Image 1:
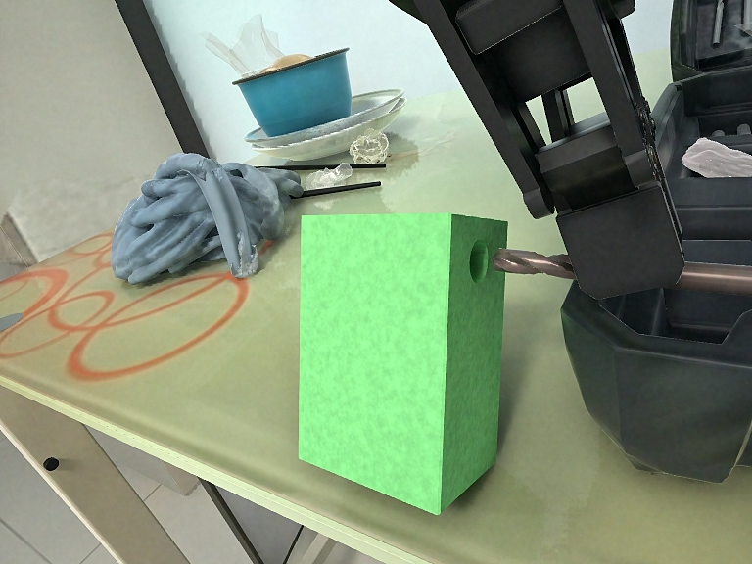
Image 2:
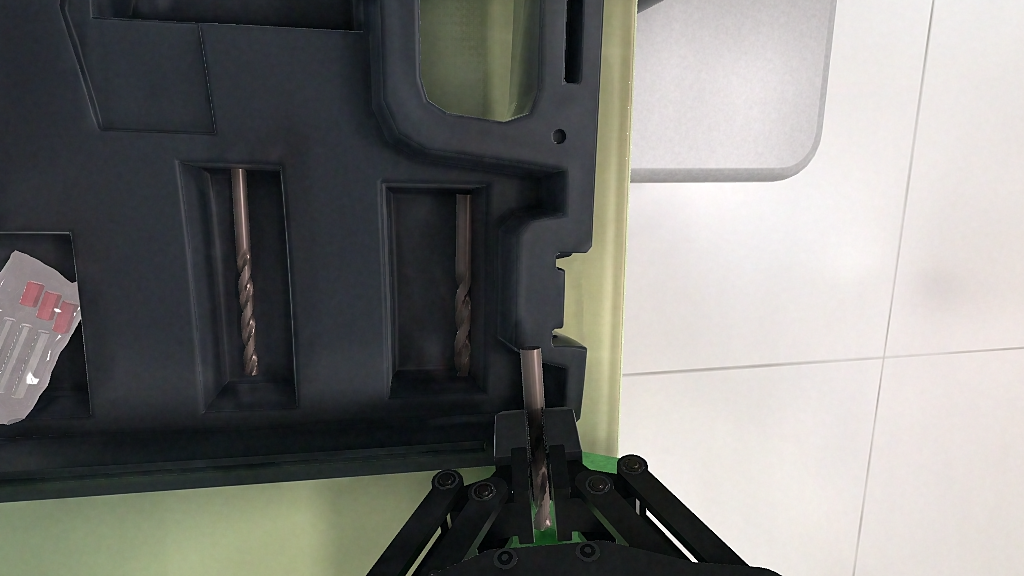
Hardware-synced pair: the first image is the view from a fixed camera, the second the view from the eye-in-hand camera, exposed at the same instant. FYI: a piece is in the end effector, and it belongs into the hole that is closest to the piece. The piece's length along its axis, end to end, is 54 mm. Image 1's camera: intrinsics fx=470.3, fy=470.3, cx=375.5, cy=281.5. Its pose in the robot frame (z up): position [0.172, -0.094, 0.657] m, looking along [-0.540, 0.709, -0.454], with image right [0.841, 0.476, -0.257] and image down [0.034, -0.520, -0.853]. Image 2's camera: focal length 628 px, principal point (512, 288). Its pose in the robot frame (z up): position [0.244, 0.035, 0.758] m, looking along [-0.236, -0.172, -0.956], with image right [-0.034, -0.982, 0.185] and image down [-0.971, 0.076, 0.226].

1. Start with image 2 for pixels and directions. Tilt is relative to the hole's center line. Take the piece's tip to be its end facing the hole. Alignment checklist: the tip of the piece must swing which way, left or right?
left
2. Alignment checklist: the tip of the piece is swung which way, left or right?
right
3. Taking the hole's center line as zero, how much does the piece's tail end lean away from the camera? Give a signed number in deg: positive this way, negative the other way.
+4
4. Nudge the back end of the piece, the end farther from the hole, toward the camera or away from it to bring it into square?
Toward the camera
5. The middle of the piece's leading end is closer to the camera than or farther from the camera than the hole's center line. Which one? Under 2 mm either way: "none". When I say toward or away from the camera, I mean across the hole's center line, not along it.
none
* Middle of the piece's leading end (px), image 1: (490, 259)
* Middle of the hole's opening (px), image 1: (479, 261)
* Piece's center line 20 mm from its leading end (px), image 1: (582, 267)
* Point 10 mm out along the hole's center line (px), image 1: (520, 263)
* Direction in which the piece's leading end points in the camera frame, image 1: [-0.87, -0.11, 0.48]
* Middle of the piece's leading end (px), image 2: (543, 530)
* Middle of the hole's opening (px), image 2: (545, 538)
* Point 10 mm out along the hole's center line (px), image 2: (547, 507)
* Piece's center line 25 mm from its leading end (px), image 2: (537, 447)
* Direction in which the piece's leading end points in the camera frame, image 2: [0.07, 0.99, 0.14]
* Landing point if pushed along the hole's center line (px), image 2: (542, 538)
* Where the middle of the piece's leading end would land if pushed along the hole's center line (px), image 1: (480, 259)
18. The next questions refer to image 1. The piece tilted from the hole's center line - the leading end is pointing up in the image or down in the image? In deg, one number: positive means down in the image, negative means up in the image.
-2
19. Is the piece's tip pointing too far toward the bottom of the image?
No
